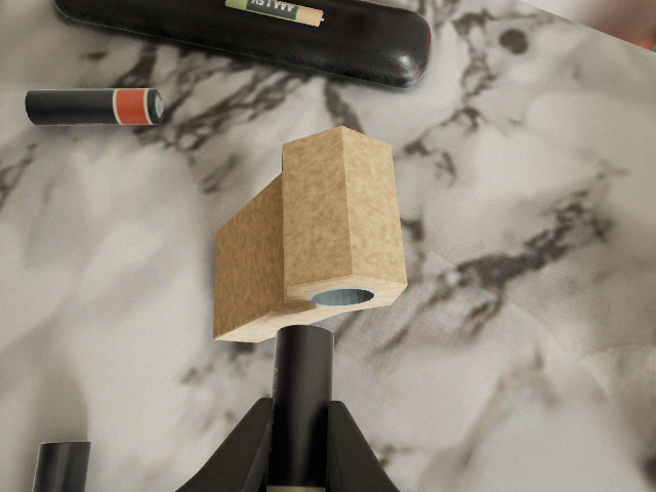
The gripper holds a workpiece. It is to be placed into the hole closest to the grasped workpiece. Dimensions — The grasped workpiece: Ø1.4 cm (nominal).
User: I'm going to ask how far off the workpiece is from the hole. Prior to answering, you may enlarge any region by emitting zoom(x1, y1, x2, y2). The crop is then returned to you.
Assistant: zoom(190, 212, 470, 492)
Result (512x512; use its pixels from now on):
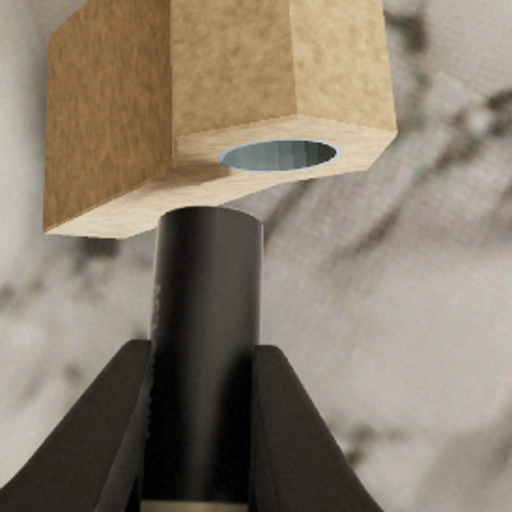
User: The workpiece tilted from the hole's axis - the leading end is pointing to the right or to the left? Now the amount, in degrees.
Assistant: Right, 5°
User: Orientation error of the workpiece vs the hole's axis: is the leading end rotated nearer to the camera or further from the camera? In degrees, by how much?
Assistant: Further, 6°
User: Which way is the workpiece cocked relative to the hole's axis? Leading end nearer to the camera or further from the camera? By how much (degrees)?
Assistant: Further, 6°
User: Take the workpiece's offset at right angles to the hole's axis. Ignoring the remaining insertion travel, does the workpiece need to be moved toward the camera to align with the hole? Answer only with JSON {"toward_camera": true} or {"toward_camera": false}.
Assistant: {"toward_camera": true}
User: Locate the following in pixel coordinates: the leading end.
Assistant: [210, 220]
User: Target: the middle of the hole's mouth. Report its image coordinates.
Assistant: [279, 156]
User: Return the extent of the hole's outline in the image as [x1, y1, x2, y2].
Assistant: [222, 140, 336, 171]
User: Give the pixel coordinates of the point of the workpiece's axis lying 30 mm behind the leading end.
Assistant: [196, 470]
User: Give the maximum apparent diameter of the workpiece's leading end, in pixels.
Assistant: 106 px
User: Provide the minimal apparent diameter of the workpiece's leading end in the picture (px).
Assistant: 32 px
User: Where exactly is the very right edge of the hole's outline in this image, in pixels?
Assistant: [336, 153]
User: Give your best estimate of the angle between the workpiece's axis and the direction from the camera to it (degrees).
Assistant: 73°
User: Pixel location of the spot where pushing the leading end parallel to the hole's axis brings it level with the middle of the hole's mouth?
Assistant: [208, 163]
